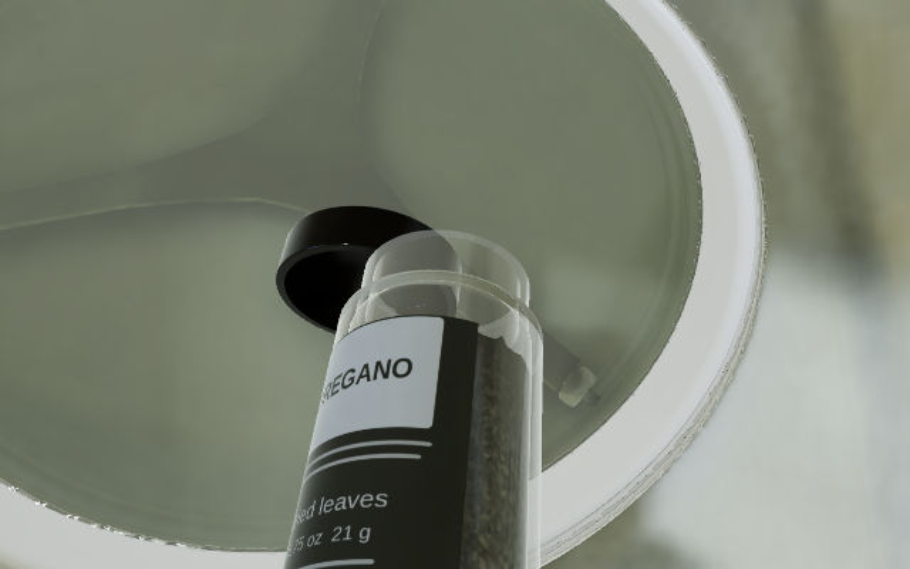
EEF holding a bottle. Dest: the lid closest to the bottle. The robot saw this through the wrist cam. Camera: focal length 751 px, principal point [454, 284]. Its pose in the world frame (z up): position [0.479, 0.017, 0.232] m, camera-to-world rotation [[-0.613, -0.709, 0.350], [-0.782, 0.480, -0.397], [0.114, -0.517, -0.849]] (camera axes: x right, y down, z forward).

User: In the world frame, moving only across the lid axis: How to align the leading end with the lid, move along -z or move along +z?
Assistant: -z

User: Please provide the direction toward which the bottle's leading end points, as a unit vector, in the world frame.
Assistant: [0.72, -0.69, -0.12]

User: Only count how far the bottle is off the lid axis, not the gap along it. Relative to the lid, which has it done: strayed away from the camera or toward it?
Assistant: toward

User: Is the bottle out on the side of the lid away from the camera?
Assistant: No

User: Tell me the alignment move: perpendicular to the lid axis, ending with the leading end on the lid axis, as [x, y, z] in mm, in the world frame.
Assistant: [12.7, 13.3, -15.3]

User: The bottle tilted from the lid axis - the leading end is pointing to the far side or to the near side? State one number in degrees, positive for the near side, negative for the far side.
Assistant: -6

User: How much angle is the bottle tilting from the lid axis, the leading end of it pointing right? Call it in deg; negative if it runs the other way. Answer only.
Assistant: -1

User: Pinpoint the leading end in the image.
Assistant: [446, 286]

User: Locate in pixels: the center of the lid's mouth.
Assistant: [366, 299]

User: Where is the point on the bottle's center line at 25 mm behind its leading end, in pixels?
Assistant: [435, 381]

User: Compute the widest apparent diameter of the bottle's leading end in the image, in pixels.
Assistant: 165

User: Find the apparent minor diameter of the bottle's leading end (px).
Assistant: 103

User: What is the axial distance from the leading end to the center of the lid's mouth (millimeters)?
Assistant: 2.5

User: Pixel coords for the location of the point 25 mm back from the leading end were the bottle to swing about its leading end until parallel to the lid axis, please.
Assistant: [432, 386]
